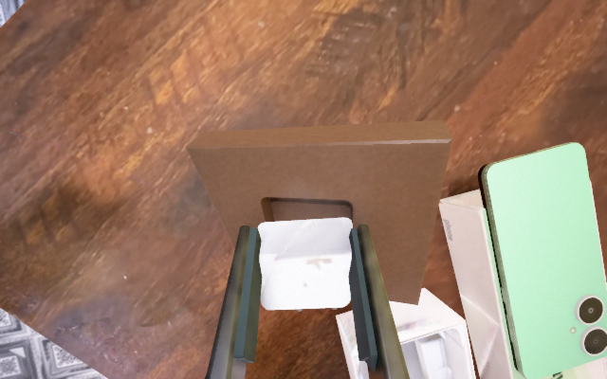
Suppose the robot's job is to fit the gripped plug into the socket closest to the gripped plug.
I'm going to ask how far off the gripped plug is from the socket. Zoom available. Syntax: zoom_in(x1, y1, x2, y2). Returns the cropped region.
zoom_in(230, 190, 380, 340)
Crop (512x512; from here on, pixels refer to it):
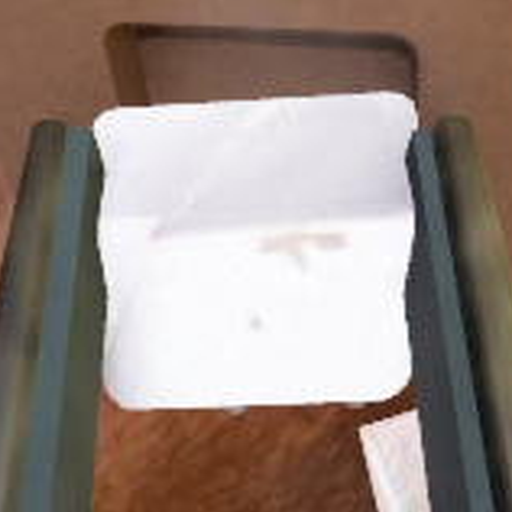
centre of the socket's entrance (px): (262, 142)
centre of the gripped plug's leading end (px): (254, 194)
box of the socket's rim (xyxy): [82, 21, 427, 252]
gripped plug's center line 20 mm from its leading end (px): (253, 315)
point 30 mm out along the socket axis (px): (207, 312)
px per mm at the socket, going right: 6.4
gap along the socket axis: 8.1 mm
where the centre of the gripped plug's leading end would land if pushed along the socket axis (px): (267, 154)
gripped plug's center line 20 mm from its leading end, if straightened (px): (217, 311)
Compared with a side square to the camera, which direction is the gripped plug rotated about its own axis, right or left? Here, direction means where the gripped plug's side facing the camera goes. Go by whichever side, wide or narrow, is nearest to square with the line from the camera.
left
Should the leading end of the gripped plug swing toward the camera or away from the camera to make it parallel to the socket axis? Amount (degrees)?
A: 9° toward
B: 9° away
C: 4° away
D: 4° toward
D
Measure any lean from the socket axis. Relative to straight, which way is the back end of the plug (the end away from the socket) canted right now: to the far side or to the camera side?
Camera side
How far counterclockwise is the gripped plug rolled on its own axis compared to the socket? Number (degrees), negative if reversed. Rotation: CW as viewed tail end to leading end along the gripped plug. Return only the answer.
-4
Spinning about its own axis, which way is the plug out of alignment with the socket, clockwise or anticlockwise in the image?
It's out clockwise.
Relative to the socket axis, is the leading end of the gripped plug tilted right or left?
left
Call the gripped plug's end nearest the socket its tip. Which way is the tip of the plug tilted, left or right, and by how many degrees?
Left, 14 degrees
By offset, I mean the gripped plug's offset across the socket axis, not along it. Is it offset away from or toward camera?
Away
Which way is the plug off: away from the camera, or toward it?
away
